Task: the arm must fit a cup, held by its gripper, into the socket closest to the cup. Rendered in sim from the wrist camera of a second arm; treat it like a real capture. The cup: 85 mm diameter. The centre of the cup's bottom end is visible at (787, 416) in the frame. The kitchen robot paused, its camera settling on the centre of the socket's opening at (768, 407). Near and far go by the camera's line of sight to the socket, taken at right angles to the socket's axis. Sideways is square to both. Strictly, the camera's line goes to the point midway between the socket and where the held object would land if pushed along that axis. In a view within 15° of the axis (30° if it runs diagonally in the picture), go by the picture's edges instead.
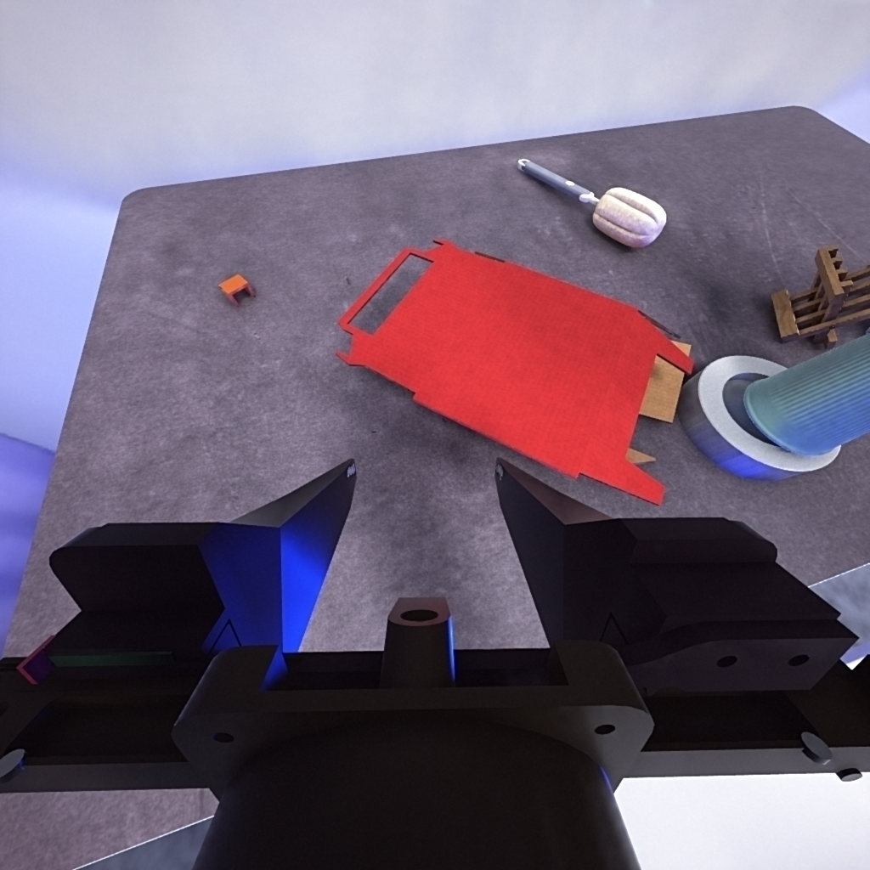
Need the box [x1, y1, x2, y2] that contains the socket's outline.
[722, 372, 815, 447]
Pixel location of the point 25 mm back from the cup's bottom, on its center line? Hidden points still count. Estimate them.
(818, 402)
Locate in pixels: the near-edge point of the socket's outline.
(736, 422)
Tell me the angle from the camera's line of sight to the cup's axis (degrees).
59
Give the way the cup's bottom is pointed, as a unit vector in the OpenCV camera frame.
[-0.07, 0.44, 0.90]
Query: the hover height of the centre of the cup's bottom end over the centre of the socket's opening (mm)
5
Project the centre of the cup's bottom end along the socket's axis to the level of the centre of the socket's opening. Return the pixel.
(782, 418)
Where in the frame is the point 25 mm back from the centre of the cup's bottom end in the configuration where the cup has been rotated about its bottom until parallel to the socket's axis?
(816, 402)
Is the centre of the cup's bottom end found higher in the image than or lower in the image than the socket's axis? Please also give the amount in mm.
15 mm lower
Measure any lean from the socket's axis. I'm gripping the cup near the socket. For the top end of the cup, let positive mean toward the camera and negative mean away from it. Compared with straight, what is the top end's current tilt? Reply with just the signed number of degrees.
-4
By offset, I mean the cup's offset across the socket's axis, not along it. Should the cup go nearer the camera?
Yes
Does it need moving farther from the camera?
No.
